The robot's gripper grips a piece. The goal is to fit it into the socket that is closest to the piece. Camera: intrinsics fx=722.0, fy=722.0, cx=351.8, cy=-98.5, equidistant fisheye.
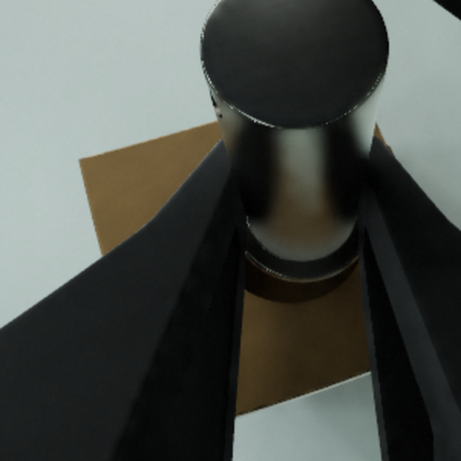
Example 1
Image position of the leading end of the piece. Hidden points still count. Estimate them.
[301, 214]
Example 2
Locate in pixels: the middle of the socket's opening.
[289, 229]
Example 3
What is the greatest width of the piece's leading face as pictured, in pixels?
143 px
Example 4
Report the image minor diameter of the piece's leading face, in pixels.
133 px
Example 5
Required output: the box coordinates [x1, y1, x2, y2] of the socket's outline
[212, 159, 365, 302]
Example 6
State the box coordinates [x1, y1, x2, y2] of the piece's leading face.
[230, 149, 373, 283]
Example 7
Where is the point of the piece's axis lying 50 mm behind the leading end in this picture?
[296, 100]
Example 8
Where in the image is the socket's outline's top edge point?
[291, 159]
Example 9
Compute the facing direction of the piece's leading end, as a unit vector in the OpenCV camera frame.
[-0.05, 0.64, 0.76]
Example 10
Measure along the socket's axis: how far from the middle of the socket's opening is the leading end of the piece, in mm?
Unclear when looking along the axis: probably 6 to 21 mm. A side view would help.
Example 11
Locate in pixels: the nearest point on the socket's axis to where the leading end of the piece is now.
[287, 217]
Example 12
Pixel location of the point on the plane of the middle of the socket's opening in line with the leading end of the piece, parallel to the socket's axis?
[302, 226]
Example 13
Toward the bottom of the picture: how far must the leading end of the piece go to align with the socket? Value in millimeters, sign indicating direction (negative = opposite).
0.7
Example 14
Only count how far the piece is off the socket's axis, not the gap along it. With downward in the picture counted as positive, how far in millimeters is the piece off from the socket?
-0.7 mm
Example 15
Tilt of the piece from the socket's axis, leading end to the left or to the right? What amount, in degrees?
right, 0.2 deg
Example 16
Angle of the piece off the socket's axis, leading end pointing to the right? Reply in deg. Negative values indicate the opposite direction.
0.2
